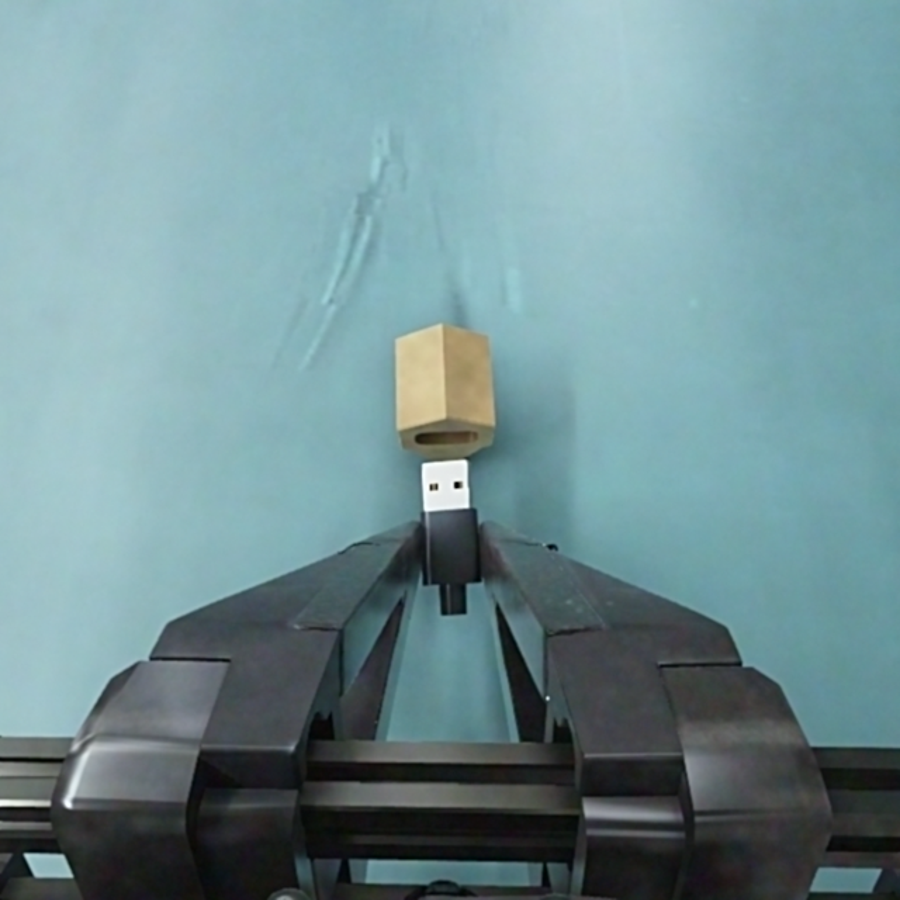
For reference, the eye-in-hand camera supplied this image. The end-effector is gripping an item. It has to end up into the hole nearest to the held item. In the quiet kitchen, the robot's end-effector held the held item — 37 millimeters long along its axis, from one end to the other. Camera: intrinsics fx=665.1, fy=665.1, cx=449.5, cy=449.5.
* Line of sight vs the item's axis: 77 deg
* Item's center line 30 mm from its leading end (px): (452, 585)
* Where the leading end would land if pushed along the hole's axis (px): (445, 427)
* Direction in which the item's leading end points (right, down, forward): [-0.05, -0.97, 0.24]
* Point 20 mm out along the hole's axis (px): (449, 511)
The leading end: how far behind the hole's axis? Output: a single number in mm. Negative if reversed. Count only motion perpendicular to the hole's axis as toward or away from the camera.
-8
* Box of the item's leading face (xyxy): [421, 460, 471, 467]
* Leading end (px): (446, 464)
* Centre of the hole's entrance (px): (446, 438)
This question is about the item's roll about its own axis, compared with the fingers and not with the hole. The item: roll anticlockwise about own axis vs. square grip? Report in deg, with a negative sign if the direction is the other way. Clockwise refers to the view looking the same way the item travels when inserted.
9
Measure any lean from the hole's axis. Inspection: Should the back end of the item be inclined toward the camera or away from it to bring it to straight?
The back end should be inclined 5° toward the camera.
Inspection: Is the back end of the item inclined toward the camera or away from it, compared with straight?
The back end is inclined 5° away from the camera.
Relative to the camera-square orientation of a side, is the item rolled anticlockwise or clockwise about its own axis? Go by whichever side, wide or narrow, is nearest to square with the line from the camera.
Anticlockwise
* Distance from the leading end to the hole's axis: 8 mm
